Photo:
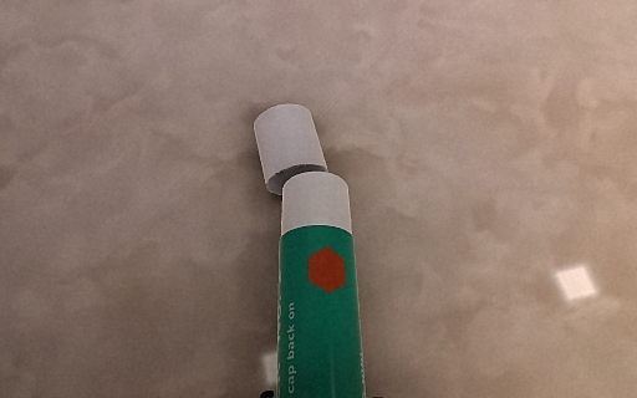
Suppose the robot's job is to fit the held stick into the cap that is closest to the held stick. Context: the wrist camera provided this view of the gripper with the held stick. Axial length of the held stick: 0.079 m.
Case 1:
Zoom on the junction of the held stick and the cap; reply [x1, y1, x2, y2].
[150, 8, 540, 398]
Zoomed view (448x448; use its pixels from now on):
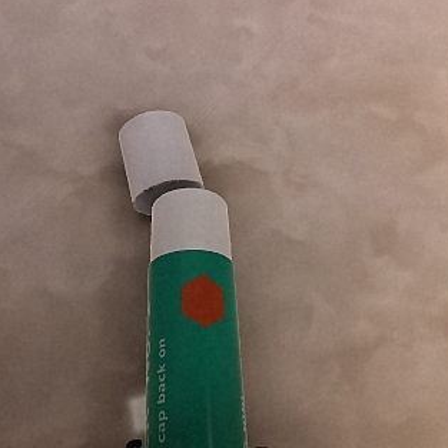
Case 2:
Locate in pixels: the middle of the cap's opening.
(169, 198)
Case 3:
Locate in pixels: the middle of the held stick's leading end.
(189, 208)
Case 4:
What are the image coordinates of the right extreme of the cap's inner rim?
(203, 189)
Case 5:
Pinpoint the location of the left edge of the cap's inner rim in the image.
(135, 207)
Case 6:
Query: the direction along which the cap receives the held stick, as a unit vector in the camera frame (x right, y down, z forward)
[-0.24, -0.89, 0.39]
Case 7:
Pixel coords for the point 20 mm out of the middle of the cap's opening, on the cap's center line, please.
(187, 267)
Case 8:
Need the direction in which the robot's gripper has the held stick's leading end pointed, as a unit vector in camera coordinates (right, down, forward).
[-0.03, -0.86, 0.52]
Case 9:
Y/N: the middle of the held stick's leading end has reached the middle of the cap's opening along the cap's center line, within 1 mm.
no
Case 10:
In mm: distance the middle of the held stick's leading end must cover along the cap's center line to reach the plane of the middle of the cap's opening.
9.6 mm
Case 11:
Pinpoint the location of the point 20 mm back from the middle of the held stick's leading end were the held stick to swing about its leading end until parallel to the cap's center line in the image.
(211, 287)
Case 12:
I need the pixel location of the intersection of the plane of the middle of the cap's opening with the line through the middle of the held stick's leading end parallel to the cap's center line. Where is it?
(180, 174)
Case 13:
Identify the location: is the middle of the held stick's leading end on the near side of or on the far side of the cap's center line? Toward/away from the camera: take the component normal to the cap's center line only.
near side
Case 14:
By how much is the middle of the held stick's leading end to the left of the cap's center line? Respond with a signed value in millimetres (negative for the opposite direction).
-4.3
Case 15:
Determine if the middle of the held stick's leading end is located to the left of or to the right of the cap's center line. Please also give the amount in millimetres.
4.3 mm right
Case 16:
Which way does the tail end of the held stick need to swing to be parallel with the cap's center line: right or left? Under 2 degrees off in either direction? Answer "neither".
right
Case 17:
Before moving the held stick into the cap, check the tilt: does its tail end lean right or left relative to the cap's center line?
left
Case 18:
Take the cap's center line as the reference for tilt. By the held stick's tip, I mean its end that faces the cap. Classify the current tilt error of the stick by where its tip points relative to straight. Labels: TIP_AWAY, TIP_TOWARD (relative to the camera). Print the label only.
TIP_AWAY
